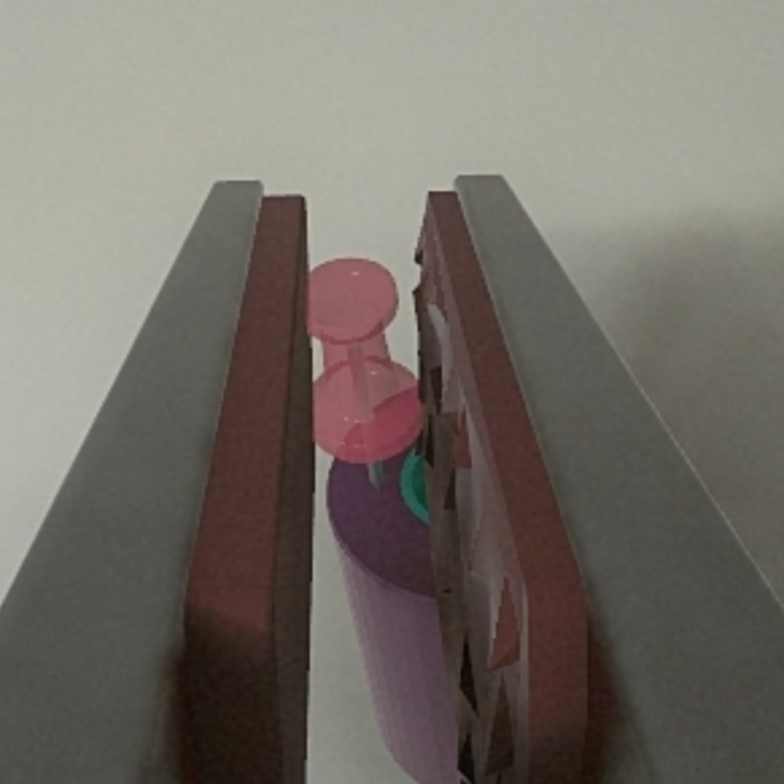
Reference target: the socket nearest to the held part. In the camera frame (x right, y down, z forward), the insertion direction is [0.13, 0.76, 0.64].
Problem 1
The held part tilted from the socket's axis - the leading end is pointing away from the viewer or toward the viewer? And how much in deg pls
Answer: Away, 4°

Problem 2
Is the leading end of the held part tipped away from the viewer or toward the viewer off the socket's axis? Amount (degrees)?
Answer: Away, 4°

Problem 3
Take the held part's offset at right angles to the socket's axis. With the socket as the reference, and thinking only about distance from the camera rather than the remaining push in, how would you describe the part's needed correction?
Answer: Further from the camera

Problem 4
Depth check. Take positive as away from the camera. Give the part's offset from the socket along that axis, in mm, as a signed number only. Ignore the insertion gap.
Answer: -3
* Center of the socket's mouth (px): [467, 477]
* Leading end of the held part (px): [380, 496]
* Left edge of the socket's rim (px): [411, 484]
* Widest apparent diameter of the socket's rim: 113 px
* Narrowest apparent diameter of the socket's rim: 88 px
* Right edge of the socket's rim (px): [523, 470]
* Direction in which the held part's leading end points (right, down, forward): [0.12, 0.71, 0.69]
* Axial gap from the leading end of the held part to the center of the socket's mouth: 3 mm
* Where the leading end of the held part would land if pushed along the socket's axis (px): [383, 515]
